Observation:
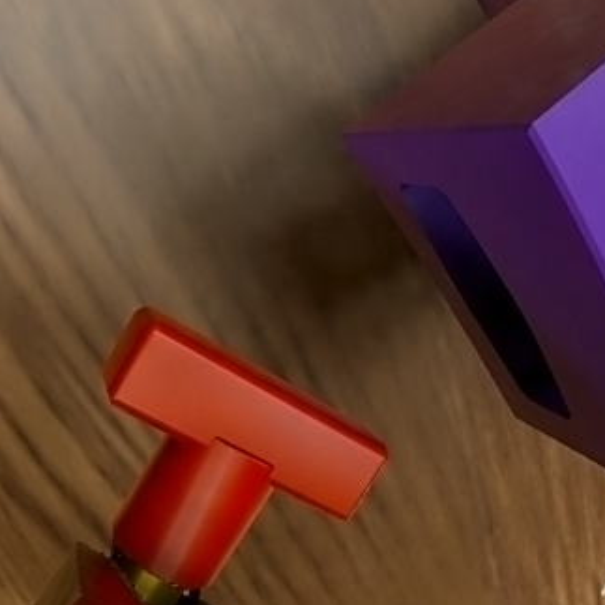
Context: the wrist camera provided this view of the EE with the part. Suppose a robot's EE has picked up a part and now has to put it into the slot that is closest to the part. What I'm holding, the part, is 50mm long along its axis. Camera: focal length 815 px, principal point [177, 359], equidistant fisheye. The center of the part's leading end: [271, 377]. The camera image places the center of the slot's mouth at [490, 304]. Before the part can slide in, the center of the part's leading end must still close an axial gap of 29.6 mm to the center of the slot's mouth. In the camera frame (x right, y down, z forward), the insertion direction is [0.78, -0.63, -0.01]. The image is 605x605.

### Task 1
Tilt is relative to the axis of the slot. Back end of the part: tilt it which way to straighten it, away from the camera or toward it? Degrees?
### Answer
Toward the camera, 11°
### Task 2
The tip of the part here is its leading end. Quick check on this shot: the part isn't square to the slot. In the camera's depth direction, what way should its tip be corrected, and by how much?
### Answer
Away from the camera, 11°
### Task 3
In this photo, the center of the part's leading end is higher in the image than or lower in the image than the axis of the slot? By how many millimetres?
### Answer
Higher, 11 mm
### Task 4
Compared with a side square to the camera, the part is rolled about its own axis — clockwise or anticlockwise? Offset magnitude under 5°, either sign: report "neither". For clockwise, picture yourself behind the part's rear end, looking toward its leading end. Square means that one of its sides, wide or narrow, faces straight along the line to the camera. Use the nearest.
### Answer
Clockwise
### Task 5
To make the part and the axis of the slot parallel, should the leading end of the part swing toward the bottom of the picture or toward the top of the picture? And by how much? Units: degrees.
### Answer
Down, 19°
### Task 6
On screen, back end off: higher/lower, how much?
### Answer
Lower, 19°
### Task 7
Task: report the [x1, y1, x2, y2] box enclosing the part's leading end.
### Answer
[140, 298, 398, 454]
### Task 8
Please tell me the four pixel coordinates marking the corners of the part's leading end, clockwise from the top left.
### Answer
[140, 298], [365, 425], [398, 454], [152, 316]
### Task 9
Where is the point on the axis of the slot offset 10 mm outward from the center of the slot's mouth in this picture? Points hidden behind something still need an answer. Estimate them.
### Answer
[436, 350]
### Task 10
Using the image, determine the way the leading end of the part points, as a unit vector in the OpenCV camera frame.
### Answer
[0.51, -0.85, -0.14]
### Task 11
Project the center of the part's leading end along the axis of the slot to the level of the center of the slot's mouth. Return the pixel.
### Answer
[438, 239]
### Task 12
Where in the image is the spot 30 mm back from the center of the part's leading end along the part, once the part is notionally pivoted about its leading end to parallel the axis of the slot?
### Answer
[92, 519]
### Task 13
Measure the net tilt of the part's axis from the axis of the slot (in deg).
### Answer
22°
